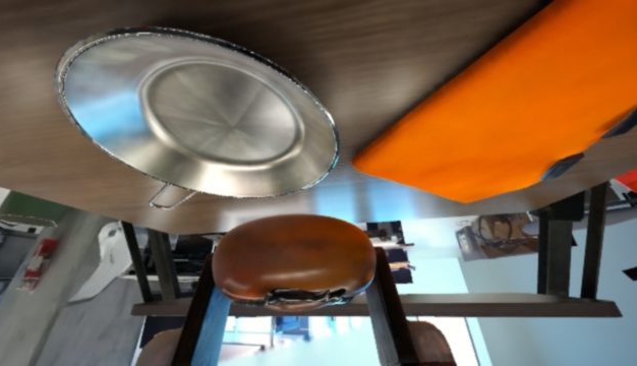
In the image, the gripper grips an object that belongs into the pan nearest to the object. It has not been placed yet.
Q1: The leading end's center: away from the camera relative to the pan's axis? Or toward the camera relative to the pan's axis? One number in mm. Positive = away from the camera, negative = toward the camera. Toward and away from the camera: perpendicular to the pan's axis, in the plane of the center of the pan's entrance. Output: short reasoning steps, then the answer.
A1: Leading end at (296, 235), pan at (227, 155)
Gap along the axis ≈ 50.7 mm
Pushed straight in, it lands at (297, 146)
Its miss has a component of 19.5 px toward the camera
Scale that way ≈ 0.97 px/mm
Offset = 19.5 / 0.97 = 20.1 mm
Final answer: -20.1

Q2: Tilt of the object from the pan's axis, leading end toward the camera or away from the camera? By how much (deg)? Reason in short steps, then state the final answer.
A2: If it were straight, the object would be seen about 78° from end-on
It's seen about 72° from end-on
Its back end leans 78 - 72 = 6° toward the camera, so its leading end points away from the camera
Final answer: 6° away
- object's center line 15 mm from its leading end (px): (296, 270)
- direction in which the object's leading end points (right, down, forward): [-0.04, -0.85, 0.53]
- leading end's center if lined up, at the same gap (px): (209, 240)
